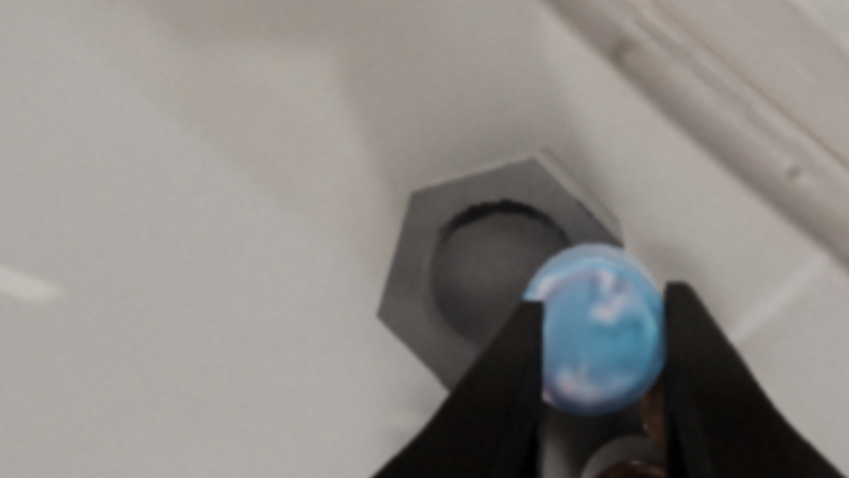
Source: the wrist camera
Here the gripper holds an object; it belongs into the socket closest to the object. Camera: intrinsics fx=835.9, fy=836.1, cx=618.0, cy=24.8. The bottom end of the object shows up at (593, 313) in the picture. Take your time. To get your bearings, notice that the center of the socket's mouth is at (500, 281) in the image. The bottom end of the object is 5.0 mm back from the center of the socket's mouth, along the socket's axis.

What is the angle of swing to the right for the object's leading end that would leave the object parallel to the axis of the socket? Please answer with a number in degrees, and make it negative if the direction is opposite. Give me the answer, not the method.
-1

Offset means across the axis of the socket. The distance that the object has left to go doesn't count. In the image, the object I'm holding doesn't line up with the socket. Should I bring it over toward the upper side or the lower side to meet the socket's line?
upper

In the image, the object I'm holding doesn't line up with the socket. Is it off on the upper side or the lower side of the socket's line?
lower

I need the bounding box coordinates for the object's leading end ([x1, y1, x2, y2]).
[524, 242, 662, 384]

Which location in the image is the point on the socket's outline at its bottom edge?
(499, 365)

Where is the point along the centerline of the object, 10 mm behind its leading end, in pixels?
(591, 332)

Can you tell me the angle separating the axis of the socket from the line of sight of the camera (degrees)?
13°

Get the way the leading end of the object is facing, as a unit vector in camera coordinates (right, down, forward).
[-0.01, 0.10, 1.00]

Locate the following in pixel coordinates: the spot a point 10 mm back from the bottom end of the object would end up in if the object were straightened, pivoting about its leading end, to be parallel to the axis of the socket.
(592, 332)

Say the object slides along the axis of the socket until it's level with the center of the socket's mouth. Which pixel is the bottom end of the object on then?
(593, 304)

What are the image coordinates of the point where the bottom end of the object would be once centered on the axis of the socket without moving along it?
(496, 289)

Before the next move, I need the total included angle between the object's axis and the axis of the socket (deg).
1°
